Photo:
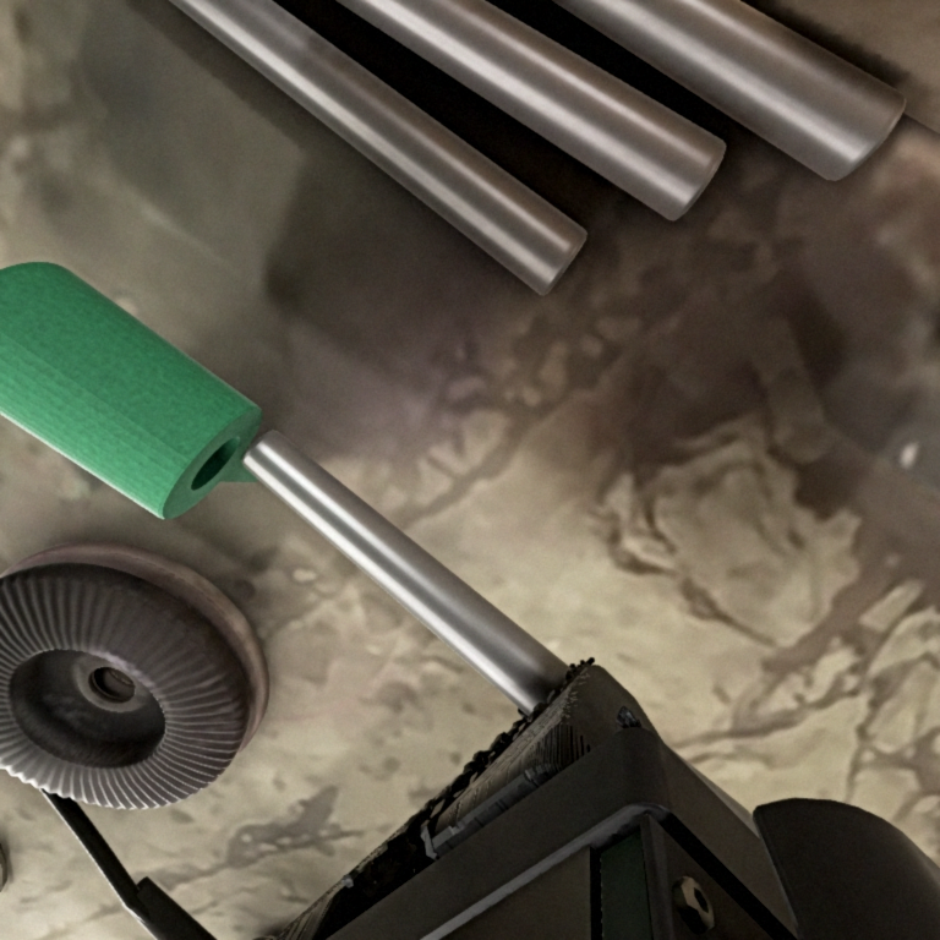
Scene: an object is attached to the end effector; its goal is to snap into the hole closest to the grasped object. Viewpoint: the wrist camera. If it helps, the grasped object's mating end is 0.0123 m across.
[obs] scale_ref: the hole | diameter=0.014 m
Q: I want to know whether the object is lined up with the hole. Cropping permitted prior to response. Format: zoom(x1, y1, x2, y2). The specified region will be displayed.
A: zoom(110, 300, 410, 600)
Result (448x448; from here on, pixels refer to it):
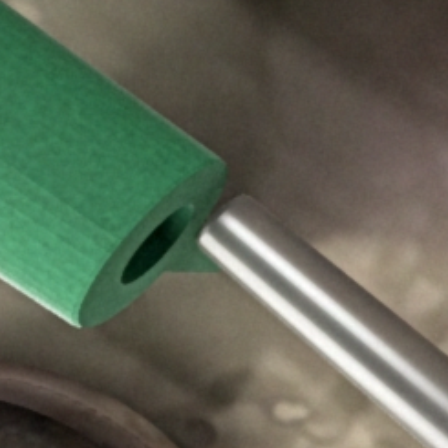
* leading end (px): (220, 217)
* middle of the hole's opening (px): (158, 244)
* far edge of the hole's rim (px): (169, 249)
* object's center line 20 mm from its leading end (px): (325, 306)
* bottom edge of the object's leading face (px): (193, 244)
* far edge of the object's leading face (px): (226, 223)
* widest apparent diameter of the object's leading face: 73 px
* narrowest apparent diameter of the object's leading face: 17 px
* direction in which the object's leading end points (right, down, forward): [-0.74, -0.66, -0.11]
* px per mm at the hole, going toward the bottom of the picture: 7.5
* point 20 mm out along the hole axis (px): (279, 327)
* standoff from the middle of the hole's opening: 3 mm
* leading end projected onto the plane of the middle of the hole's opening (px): (200, 204)
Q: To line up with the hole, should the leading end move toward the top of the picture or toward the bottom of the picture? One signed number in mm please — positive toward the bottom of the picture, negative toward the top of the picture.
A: 8
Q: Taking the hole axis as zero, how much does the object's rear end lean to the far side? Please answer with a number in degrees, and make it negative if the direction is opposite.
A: -2
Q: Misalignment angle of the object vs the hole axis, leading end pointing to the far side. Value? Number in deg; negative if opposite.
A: 2
